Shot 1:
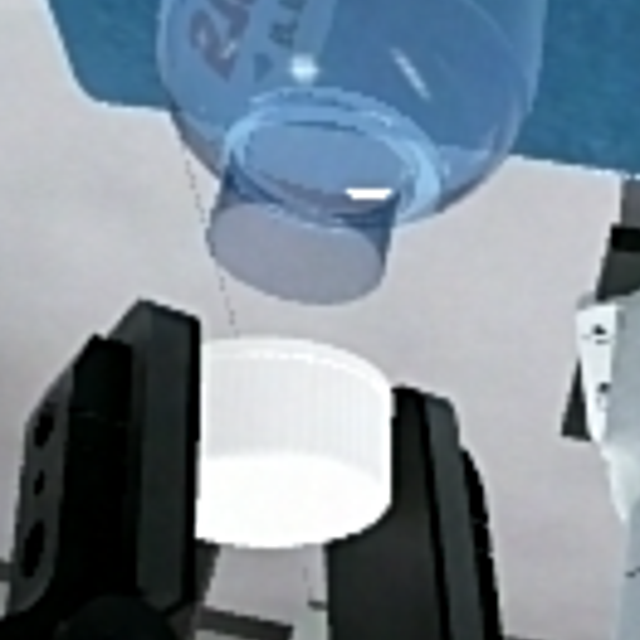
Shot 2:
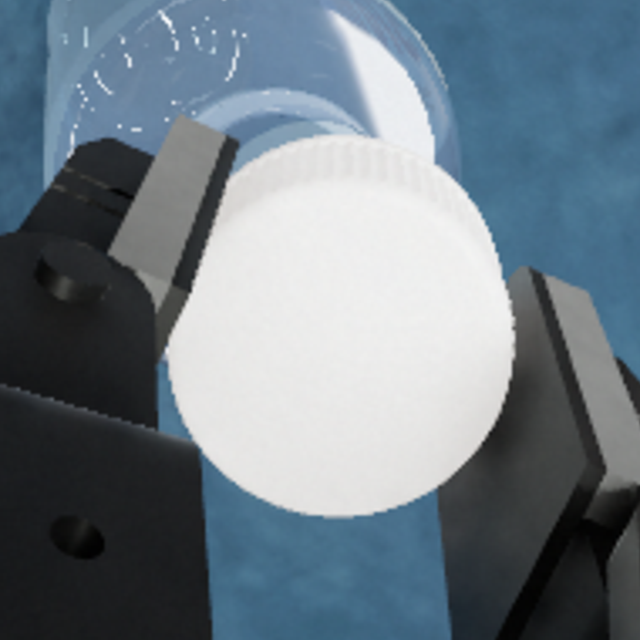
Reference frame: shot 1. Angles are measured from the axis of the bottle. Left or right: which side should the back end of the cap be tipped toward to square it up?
Left

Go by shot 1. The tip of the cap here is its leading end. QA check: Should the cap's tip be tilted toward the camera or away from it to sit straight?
The tip should be tilted 3° toward the camera.

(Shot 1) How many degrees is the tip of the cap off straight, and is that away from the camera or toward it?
3°, away from the camera

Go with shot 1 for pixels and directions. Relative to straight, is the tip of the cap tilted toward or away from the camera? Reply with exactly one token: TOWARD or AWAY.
AWAY
